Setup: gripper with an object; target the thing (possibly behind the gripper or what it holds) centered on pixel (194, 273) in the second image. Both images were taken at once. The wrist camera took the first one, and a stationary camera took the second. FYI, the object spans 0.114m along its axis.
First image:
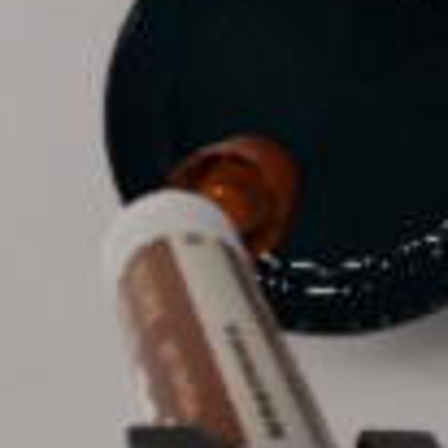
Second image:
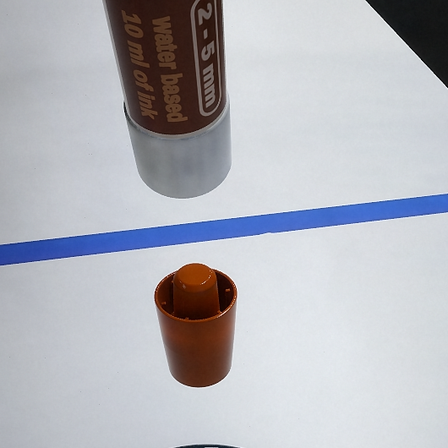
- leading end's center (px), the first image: (169, 254)
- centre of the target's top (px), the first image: (218, 215)
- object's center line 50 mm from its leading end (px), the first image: (224, 397)
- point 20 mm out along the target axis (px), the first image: (192, 242)
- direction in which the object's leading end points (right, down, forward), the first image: [-0.06, -0.36, 0.93]
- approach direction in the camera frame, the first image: [0.26, -0.26, 0.93]
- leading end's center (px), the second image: (184, 161)
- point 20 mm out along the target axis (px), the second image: (190, 195)
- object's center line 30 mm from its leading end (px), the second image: (167, 34)
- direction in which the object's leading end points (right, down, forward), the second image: [0.00, 0.51, 0.86]
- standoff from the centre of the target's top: 26.7 mm
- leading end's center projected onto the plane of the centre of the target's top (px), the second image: (191, 268)
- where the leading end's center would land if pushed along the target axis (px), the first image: (205, 216)
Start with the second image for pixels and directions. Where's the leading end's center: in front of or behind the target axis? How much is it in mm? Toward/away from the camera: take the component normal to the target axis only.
behind, 1.7 mm
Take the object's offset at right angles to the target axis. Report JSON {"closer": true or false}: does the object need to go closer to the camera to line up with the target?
{"closer": true}
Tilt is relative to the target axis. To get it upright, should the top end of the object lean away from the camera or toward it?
away
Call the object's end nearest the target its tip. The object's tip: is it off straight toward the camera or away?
Away, by 18.9°.
